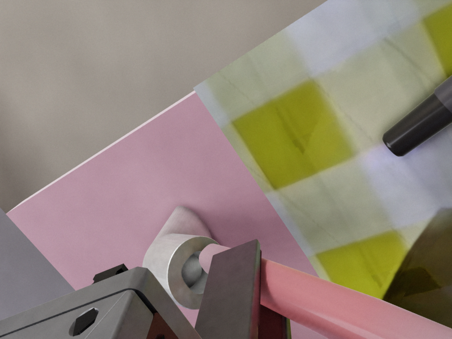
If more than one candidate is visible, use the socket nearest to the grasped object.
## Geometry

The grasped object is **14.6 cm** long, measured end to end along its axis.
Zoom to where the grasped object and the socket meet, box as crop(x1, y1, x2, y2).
crop(160, 179, 320, 339)
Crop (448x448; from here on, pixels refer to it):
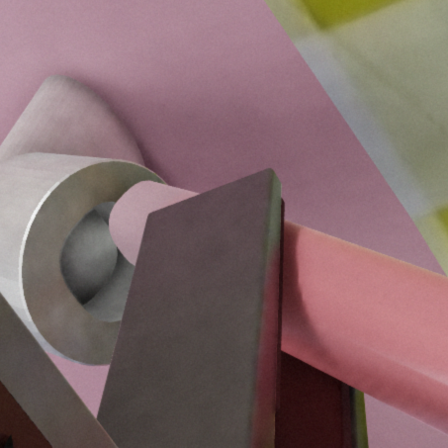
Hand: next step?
Tilt the grasped object's tail end 7.2° toward the top of the picture, pivoting on its leading end. Move the grasped object 8.2 mm toward the bottom of the picture and 3.5 mm to the far side. Then guide it straight in.
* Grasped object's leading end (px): [142, 222]
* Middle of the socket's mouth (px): [111, 261]
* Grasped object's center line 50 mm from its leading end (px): [313, 295]
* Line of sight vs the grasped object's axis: 33.8°
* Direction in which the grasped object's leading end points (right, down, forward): [-0.55, -0.03, 0.84]
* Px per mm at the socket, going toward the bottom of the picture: 5.2
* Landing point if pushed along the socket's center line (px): [104, 216]
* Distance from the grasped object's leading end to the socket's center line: 8.9 mm
